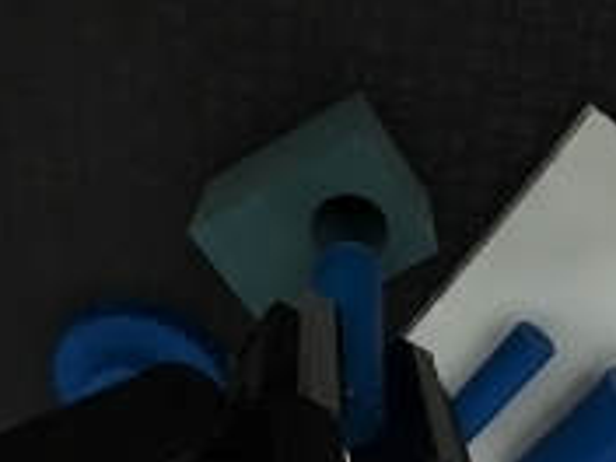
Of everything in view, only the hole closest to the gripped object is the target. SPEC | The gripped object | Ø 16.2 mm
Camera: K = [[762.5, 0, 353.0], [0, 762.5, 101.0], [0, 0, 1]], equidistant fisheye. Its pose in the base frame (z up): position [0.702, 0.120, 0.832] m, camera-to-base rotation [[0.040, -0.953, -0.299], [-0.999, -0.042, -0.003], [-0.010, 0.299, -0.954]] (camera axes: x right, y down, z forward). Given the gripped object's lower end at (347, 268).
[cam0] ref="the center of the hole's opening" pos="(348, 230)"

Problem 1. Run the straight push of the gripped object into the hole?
No. Tilt the gripped object's rear end 6° toward the camera, pivoting on its leading end. Move the gripped object 4.0 mm toward the camera. Then guide it straight in.
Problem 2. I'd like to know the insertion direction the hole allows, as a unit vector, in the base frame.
[0.00, 0.00, -1.00]
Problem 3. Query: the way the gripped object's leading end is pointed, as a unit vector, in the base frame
[0.10, -0.01, -0.99]
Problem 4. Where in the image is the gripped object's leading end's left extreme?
(313, 266)
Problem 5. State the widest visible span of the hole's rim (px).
80
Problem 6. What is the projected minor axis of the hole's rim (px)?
70
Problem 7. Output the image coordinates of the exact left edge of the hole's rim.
(308, 228)
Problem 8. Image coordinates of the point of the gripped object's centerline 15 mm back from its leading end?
(345, 307)
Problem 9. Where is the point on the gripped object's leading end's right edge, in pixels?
(381, 269)
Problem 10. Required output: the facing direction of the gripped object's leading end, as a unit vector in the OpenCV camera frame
[0.02, -0.40, 0.92]
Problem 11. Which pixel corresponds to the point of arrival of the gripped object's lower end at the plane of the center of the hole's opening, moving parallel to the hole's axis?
(348, 244)
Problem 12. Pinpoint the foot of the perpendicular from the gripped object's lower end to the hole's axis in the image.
(347, 253)
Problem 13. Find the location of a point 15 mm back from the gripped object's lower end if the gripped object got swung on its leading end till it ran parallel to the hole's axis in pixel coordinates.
(346, 302)
